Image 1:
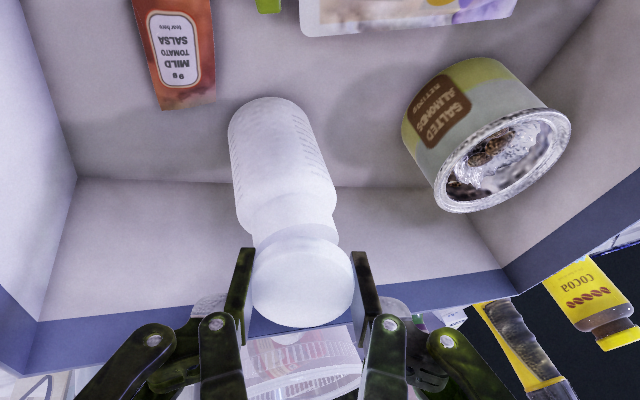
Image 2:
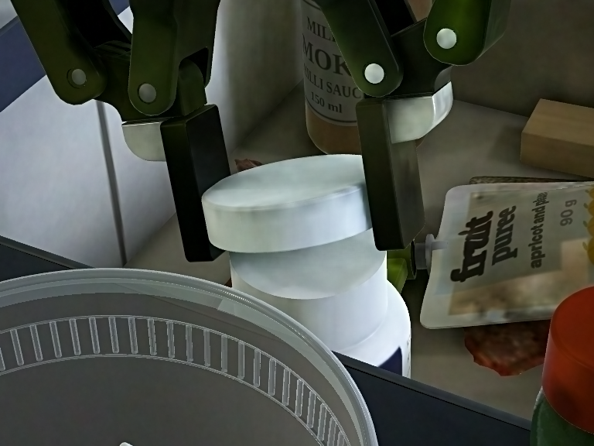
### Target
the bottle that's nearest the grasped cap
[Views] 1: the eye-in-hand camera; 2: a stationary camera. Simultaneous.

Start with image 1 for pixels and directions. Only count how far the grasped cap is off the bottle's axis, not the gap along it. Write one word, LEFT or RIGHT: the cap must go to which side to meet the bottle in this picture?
RIGHT
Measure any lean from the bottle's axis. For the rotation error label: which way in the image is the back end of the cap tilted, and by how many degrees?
Left, 10°
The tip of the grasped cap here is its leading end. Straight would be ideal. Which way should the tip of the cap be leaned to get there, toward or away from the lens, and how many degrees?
Toward the lens, 20°
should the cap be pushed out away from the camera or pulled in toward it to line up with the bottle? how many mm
pulled in toward the camera, 4.6 mm
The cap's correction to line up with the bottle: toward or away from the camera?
Toward
